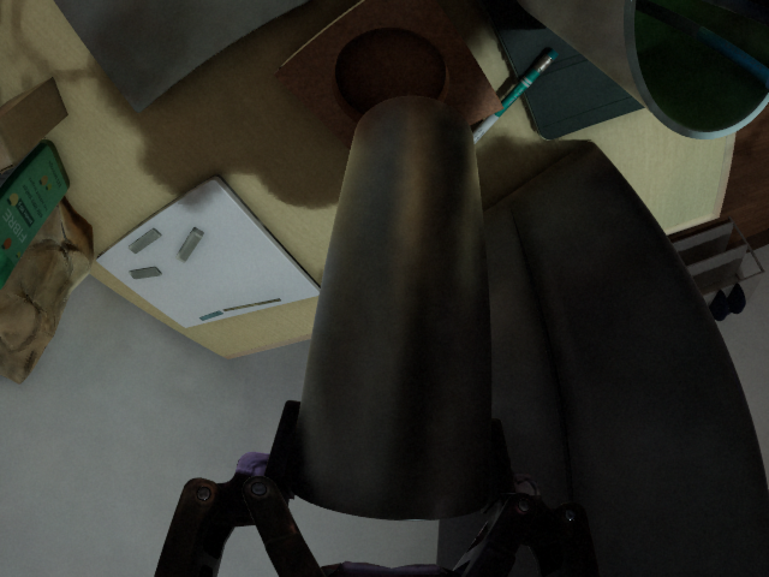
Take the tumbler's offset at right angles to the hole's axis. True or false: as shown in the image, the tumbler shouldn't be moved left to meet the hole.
False

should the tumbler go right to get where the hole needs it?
no

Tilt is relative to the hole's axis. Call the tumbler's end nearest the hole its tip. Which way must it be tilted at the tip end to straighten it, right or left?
left

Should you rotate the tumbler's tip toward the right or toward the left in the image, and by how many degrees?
Toward the left, 4°

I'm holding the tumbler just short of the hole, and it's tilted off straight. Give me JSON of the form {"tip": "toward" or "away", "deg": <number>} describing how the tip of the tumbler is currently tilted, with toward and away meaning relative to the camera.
{"tip": "toward", "deg": 13}

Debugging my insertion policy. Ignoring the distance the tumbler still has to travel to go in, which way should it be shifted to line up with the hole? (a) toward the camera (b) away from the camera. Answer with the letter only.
a

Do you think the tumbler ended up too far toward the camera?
No

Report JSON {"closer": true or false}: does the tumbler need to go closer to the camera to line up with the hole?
{"closer": true}
